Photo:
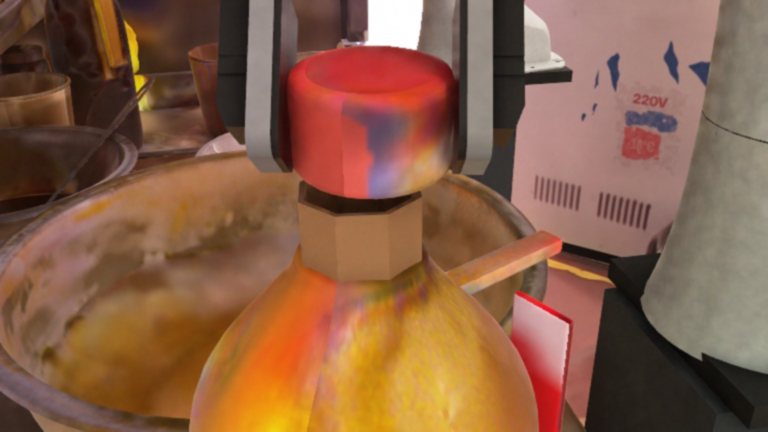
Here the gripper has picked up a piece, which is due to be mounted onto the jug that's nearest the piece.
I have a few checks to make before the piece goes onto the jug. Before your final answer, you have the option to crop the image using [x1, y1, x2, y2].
[230, 0, 520, 290]
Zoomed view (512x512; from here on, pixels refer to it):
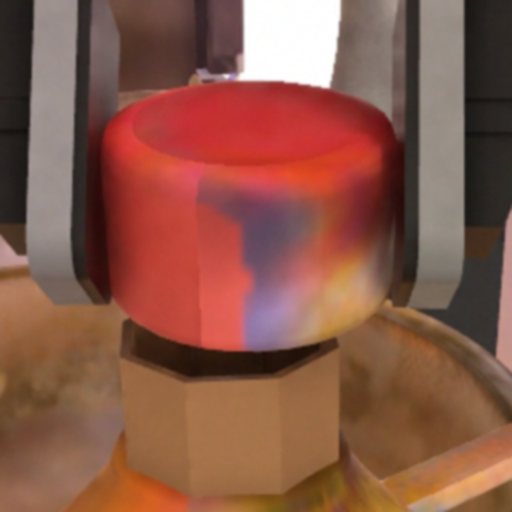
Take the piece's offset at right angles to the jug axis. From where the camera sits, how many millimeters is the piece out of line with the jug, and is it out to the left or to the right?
3 mm, to the right
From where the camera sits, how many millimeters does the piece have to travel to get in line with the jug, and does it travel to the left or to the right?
3 mm, to the left
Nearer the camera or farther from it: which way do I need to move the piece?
Farther from it.
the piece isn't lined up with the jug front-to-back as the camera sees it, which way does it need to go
back, away from the camera
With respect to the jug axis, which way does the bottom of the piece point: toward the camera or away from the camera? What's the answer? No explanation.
away
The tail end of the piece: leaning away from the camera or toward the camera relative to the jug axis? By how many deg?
6 deg toward
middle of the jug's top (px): (227, 332)
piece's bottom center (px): (251, 285)
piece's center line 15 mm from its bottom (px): (249, 175)
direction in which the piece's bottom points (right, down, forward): [0.01, 0.85, 0.53]
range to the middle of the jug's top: 17.0 cm
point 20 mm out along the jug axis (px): (223, 187)
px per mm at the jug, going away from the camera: 3.1
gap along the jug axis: 8 mm
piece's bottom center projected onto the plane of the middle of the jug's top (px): (252, 340)
